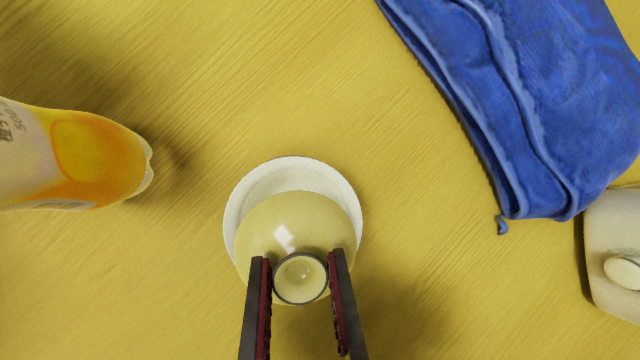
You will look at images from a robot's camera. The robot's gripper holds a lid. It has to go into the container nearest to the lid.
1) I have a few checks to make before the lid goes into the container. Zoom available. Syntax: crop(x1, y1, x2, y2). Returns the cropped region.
crop(120, 40, 440, 360)
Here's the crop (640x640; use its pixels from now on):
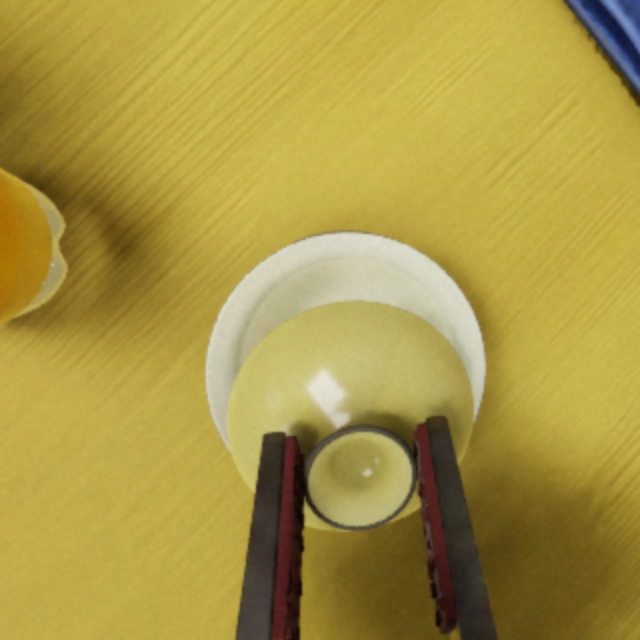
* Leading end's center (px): (355, 418)
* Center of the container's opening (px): (350, 370)
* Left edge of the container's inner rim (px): (210, 374)
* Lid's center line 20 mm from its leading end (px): (358, 454)
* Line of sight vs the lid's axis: 27°
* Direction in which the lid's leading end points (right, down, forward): [-0.14, -0.17, 0.97]

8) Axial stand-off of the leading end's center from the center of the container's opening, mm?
Hard to tell when looking along the axis: probably 0 to 16 mm. A look from the side would help.
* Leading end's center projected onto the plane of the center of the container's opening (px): (354, 411)
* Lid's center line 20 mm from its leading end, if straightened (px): (356, 443)

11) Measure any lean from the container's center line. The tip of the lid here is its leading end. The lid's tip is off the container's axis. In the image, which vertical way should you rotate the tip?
Down

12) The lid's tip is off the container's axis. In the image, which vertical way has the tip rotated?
Up

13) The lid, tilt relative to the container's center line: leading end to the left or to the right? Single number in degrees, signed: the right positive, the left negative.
-2

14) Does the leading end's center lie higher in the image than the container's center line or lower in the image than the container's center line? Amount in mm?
13.1 mm lower

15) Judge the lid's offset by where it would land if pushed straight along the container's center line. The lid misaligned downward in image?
Yes
